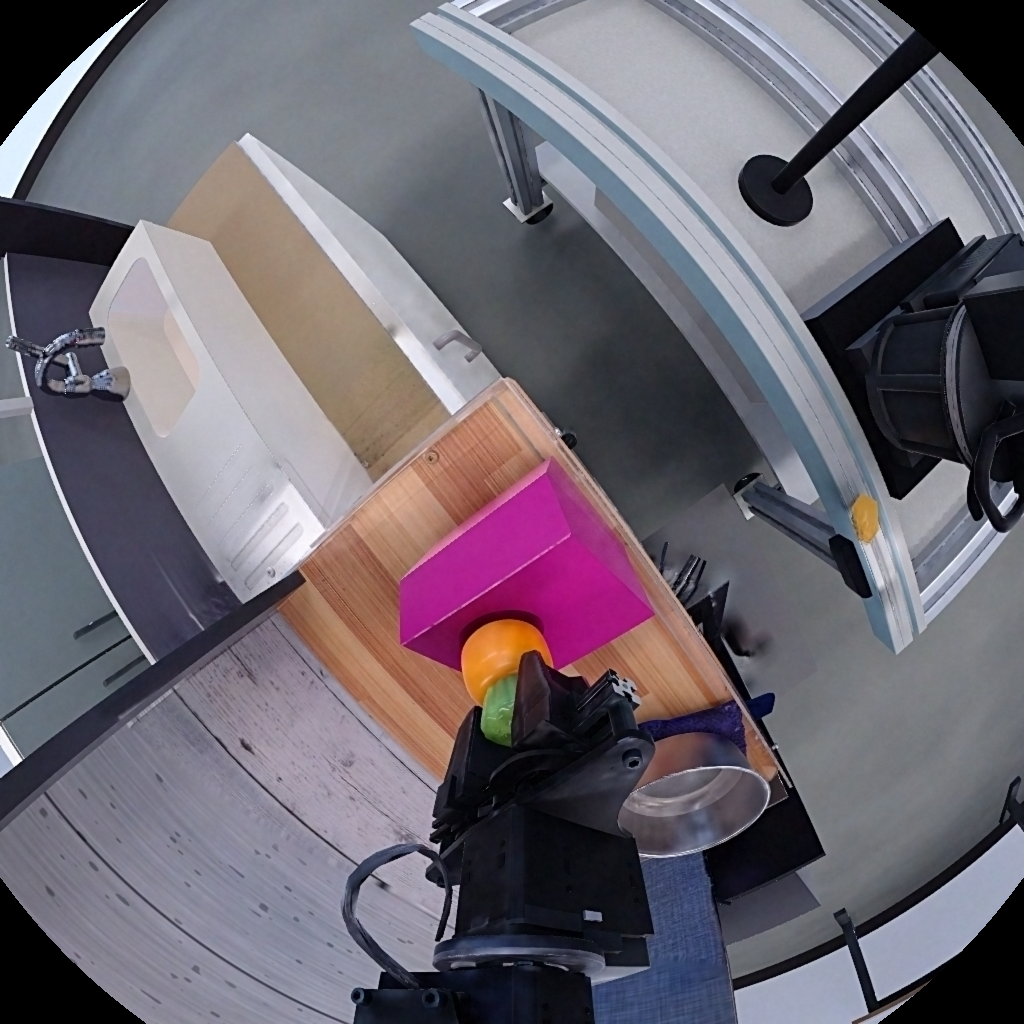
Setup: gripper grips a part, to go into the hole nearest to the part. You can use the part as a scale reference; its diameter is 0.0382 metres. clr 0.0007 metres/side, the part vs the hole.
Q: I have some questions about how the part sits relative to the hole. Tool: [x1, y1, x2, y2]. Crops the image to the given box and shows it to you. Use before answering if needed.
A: [410, 530, 570, 690]
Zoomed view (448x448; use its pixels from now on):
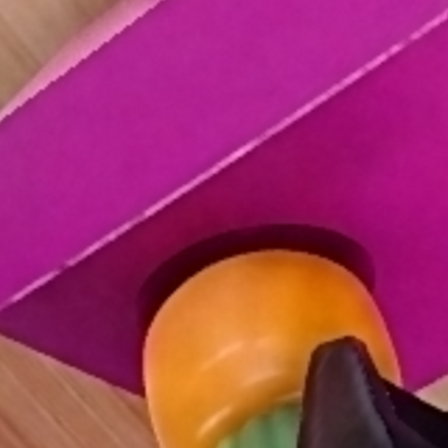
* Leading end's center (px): [260, 338]
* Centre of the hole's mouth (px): [255, 298]
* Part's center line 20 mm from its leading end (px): [285, 429]
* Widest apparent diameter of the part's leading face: 236 px
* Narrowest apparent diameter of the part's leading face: 167 px
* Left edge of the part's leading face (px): [143, 363]
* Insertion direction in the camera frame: [-0.18, -0.64, 0.75]
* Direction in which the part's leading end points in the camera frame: [-0.20, -0.42, 0.89]
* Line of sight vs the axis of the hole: 57°
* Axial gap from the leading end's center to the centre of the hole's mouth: 7.3 mm
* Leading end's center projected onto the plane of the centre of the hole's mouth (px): [252, 301]
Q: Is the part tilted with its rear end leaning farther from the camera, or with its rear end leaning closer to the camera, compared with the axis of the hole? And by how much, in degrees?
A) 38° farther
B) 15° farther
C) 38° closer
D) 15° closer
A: D
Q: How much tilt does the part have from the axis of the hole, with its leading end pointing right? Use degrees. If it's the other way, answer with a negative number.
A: -3
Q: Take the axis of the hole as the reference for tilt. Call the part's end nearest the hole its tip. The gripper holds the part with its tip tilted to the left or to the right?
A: The tip is tilted to the left.
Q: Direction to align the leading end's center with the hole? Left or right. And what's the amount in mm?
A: Right, 0.6 mm
